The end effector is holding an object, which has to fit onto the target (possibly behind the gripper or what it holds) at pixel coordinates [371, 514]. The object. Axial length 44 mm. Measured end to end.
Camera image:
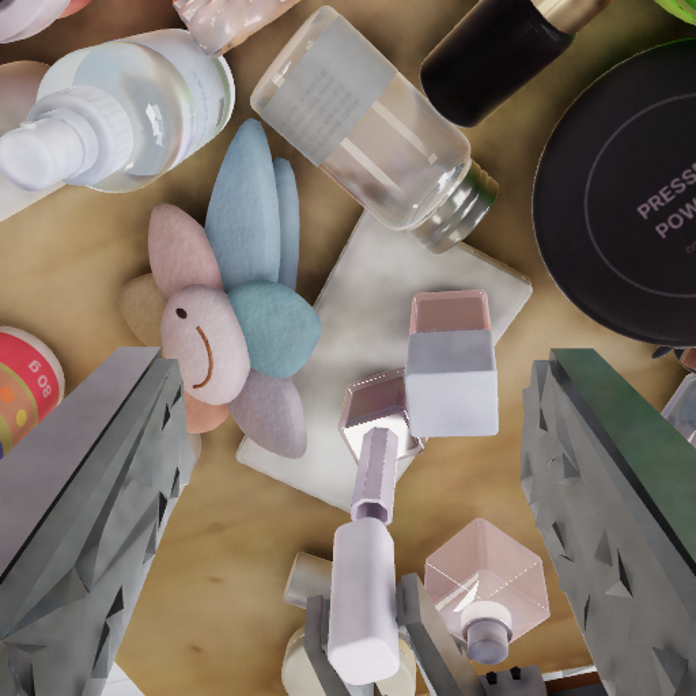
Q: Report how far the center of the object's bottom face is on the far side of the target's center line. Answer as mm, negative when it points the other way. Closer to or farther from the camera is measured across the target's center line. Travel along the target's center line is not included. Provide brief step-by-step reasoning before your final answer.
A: Leading end at [364, 538], target at [371, 514]
Gap along the axis ≈ 15.3 mm
Pushed straight on, it lands at [368, 504]
Its miss has a component of 9.3 px towards the camera
Scale that way ≈ 2.31 px/mm
Offset = 9.3 / 2.31 = 4.0 mm
Answer: -4.0
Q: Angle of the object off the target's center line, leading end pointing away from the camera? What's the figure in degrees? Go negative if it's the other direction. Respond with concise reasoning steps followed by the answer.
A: If it were straight, the object would be seen about 45° from end-on
It's seen about 44° from end-on
Its back end leans 45 - 44 = 1° towards the camera, so its leading end points away from the camera
Answer: 1
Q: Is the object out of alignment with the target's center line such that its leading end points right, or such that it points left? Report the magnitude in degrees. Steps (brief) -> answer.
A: Leading end at [364, 538]
30 mm back along its center line: [363, 619]
If it were straight, that would be at [352, 620]
The difference has a component of 11.1 px right
At about 3.74 px/mm, that's 11.1 / 3.74 = 3.0 mm
Its back end leans asin(3.0 / 30) = 6° that way, so its leading end points left
Answer: Left, 6°
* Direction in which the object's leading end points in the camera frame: [0.02, -0.47, 0.88]
